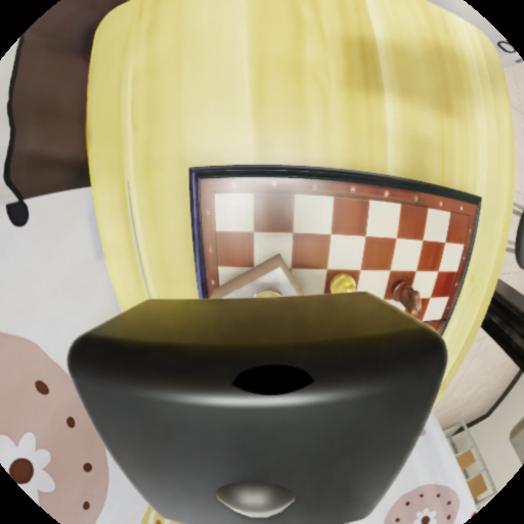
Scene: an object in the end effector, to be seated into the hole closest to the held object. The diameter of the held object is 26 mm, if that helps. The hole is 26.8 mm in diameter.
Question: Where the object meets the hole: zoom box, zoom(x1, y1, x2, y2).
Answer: zoom(200, 230, 310, 340)
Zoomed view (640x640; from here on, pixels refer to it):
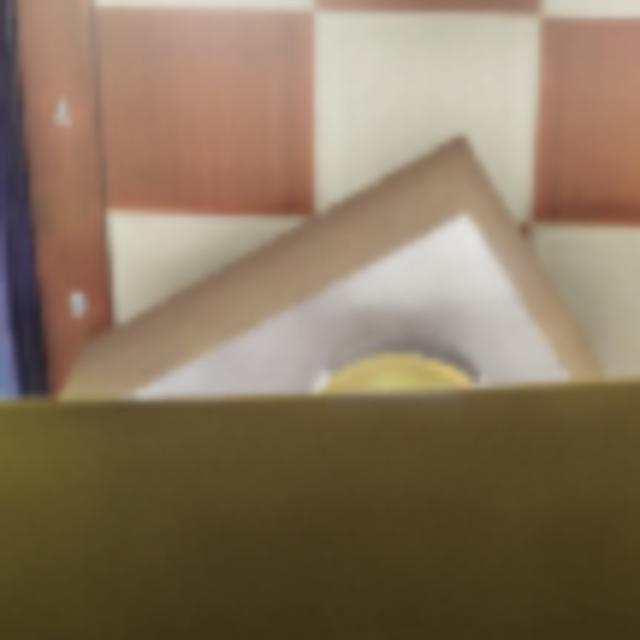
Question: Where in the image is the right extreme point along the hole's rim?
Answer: (492, 418)
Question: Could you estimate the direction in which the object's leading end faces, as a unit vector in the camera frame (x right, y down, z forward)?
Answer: [0.04, -0.54, 0.84]
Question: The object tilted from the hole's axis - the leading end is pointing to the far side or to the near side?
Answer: Near side
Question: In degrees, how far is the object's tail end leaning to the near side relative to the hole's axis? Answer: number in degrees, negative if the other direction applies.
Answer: -12
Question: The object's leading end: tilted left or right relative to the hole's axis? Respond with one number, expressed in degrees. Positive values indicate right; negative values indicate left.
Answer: -1
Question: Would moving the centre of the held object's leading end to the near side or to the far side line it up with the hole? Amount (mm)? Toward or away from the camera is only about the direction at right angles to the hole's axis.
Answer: 6.0 mm to the far side
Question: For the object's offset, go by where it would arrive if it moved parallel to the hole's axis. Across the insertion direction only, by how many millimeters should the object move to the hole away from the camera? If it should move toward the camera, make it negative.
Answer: +6.0 mm
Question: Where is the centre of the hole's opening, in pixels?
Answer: (401, 414)
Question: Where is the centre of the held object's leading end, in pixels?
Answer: (400, 421)
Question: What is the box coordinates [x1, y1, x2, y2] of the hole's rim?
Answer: [310, 333, 493, 490]
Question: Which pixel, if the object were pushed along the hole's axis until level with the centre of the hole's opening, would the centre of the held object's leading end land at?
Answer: (401, 379)
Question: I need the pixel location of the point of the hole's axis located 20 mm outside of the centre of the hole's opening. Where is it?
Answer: (398, 492)
